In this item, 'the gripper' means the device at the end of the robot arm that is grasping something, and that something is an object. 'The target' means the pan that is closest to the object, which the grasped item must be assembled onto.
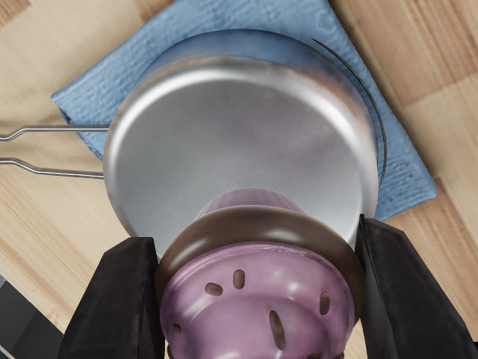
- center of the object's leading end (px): (249, 228)
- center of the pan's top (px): (232, 196)
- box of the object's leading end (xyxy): [193, 184, 304, 268]
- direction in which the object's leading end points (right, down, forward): [-0.05, -0.57, 0.82]
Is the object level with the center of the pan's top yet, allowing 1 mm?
no
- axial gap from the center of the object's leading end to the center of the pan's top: 0.023 m
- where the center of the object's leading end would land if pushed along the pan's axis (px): (259, 183)
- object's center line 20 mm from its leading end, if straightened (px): (237, 277)
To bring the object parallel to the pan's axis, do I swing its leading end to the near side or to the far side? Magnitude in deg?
far side, 0.1°
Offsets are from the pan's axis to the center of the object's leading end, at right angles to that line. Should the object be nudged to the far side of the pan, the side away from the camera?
Yes
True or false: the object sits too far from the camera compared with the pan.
False
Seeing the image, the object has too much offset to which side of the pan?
The right
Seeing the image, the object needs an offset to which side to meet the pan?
The left
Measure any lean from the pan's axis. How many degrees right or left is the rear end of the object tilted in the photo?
12.4° right.
